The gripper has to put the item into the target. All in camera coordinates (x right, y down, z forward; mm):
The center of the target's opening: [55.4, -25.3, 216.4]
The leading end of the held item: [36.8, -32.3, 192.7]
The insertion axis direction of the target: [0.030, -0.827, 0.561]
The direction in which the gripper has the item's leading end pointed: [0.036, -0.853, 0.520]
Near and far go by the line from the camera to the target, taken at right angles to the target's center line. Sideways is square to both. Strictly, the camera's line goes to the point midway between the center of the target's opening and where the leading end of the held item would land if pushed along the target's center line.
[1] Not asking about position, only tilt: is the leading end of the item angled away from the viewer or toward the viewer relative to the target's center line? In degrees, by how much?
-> Toward, 2.6 degrees
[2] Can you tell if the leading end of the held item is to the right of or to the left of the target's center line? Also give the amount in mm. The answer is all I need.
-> Left, 11 mm
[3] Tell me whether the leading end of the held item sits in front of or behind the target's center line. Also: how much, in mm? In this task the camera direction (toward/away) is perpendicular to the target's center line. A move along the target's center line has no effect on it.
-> In front, 28 mm
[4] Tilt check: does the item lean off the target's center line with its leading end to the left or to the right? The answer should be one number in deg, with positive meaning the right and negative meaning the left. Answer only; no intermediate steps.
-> 1.1
